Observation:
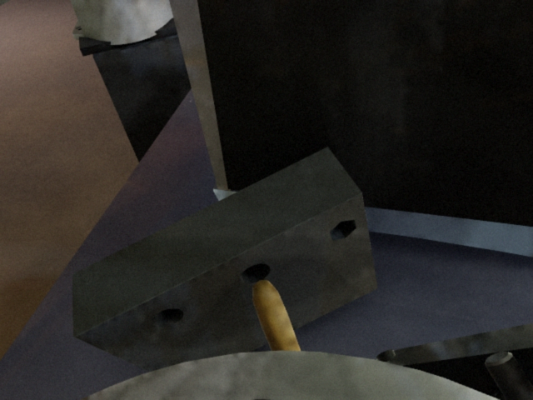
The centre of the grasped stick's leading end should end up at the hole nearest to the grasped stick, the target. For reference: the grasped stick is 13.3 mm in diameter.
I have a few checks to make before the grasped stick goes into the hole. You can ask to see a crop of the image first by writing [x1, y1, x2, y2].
[180, 220, 330, 370]
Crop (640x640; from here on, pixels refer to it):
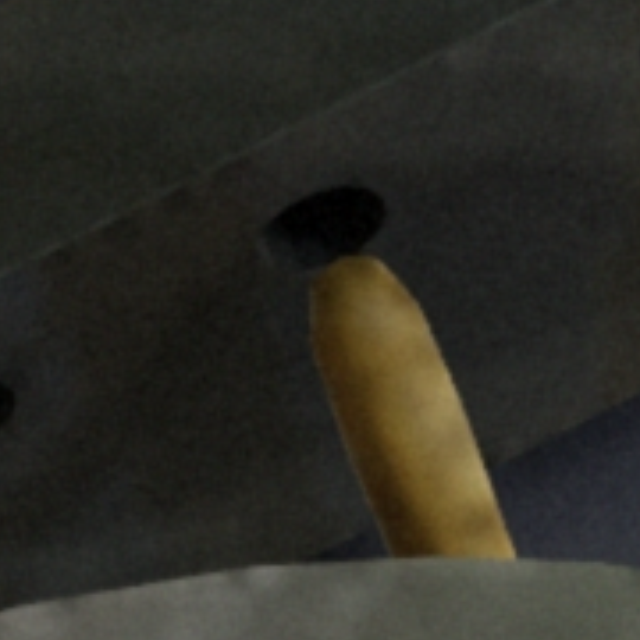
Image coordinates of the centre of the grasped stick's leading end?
(341, 265)
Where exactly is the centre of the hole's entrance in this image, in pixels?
(322, 230)
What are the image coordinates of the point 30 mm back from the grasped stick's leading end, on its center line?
(432, 501)
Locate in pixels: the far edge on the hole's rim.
(335, 262)
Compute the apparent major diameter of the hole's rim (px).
138 px
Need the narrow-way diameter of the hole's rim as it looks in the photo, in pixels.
71 px
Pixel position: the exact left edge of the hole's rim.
(258, 256)
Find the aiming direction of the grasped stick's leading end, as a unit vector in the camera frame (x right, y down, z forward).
[-0.33, -0.68, 0.66]
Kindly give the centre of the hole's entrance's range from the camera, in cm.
20.0 cm
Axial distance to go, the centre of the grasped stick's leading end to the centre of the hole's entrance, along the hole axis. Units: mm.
7 mm
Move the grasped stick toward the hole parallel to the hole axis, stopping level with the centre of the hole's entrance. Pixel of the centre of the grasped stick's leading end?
(321, 217)
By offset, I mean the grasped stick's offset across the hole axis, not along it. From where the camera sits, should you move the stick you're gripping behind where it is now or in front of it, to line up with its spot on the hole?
Behind
